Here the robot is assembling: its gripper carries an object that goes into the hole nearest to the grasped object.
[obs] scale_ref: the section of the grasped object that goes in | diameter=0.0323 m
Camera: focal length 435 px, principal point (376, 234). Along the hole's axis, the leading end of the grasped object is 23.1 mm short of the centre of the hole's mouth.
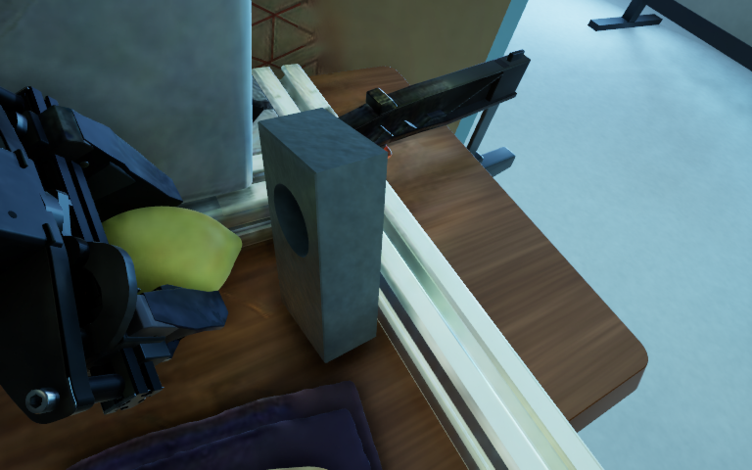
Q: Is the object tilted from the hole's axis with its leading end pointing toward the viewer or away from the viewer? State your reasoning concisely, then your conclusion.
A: If it were straight, the object would be seen about 78° from end-on
It's seen about 67° from end-on
Its rear end leans 78 - 67 = 11° toward the viewer, so its leading end points away from the viewer
=> Away
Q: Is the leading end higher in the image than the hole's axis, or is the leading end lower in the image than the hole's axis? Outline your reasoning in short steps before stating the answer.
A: Leading end at (241, 241), hole at (290, 221)
Gap along the axis ≈ 23.1 mm
Pushed straight in, it lands at (292, 224)
Its miss has a component of 3.5 px toward the bottom of the picture
Scale that way ≈ 2.31 px/mm
Offset = 3.5 / 2.31 = 1.5 mm
=> Lower
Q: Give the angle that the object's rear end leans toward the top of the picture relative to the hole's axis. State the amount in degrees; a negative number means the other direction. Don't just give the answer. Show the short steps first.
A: Leading end at (241, 241)
30 mm back along its center line: (164, 261)
If it were straight, that would be at (164, 268)
The difference has a component of 6.8 px toward the top of the picture
At about 2.71 px/mm, that's 6.8 / 2.71 = 2.5 mm
Its rear end leans asin(2.5 / 30) = 5° that way, so its leading end points toward the bottom of the picture
=> 5
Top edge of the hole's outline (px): (277, 184)
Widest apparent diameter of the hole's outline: 78 px
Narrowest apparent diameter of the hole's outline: 25 px
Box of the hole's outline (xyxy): [273, 183, 308, 257]
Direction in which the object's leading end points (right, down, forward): [0.74, -0.23, 0.64]
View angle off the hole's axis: 72 deg
